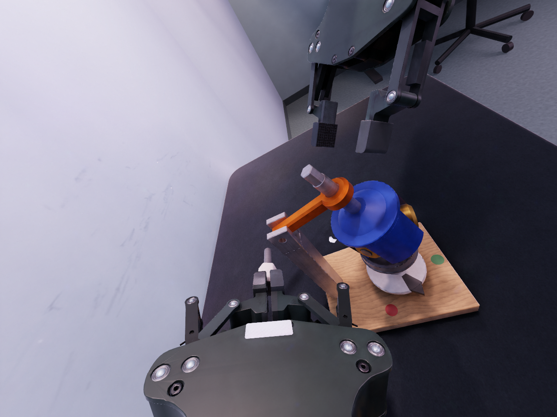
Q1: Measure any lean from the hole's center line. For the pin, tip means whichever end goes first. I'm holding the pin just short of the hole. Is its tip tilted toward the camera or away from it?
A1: Away from the camera.

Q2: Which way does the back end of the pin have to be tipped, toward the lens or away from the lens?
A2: Away from the lens

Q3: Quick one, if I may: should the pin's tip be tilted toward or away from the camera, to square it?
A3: Toward

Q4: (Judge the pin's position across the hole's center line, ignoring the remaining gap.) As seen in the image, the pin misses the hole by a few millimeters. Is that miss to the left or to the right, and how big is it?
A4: To the left, 13.6 mm

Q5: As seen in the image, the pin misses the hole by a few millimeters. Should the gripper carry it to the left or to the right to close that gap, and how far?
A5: To the right, 13.6 mm

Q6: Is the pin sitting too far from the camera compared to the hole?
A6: Yes

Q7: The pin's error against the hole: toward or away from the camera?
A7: Away

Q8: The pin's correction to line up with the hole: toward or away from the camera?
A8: Toward
